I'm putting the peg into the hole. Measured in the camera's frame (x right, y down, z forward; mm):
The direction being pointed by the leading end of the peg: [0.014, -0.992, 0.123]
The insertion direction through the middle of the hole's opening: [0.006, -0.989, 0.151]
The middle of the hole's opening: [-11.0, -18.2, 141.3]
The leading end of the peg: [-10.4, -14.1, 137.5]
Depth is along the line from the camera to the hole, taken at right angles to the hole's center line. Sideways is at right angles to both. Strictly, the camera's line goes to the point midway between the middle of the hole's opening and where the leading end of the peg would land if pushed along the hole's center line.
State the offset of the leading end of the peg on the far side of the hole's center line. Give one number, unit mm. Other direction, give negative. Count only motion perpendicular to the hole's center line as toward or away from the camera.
-3
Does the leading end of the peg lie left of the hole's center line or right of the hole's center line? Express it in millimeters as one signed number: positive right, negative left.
0
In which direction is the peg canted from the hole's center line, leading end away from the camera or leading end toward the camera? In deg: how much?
toward, 2°
